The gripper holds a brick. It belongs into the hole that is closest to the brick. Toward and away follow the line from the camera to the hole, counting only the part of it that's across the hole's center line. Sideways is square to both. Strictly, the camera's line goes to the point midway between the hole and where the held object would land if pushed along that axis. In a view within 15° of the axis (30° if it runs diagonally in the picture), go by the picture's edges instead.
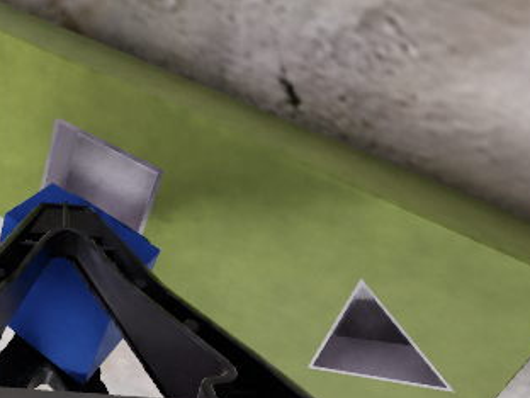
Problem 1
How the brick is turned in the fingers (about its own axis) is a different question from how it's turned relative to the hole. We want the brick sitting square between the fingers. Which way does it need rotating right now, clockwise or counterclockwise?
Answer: It needs rotating counterclockwise, by 8°.
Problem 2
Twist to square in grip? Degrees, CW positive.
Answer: -8°
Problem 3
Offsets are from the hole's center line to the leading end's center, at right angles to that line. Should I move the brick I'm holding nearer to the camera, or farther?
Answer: I should move it farther.
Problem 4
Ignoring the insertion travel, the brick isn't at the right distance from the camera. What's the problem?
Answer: It's too close to the camera.
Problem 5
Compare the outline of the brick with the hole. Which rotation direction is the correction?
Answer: Counterclockwise
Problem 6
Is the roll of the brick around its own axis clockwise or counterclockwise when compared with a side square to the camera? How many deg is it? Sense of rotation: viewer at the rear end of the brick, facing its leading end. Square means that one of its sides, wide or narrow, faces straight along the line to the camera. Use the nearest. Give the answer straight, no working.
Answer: Counterclockwise, 21°
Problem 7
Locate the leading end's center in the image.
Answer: (96, 253)
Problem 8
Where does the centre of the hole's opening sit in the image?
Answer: (93, 193)
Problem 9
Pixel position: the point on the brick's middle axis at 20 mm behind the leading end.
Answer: (53, 292)
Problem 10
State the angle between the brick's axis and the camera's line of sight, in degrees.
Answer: 44°
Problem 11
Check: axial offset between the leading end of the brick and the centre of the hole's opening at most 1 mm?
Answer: No
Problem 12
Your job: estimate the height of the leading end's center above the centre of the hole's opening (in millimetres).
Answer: 17.9 mm
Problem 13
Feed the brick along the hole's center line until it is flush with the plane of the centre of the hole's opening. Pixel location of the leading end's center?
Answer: (128, 224)
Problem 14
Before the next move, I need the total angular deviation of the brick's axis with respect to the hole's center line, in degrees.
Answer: 1°
